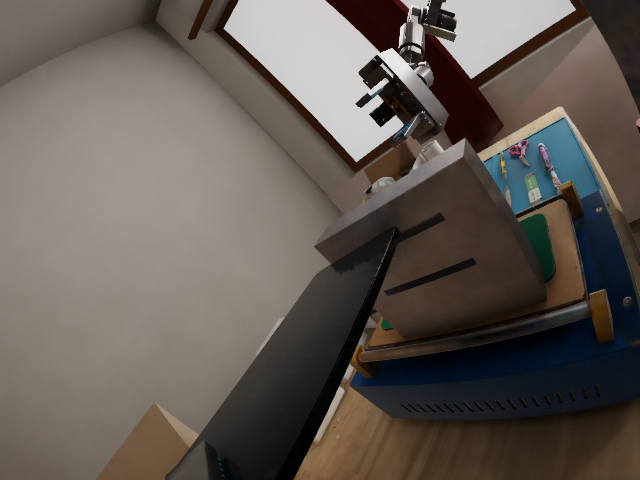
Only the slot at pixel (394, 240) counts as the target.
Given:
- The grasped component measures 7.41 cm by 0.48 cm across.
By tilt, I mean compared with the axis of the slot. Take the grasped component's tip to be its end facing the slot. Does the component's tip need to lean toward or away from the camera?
It needs to lean toward the camera.

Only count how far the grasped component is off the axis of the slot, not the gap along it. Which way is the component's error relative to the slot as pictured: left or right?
Left

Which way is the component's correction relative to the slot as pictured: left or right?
Right

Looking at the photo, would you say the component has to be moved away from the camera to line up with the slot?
No
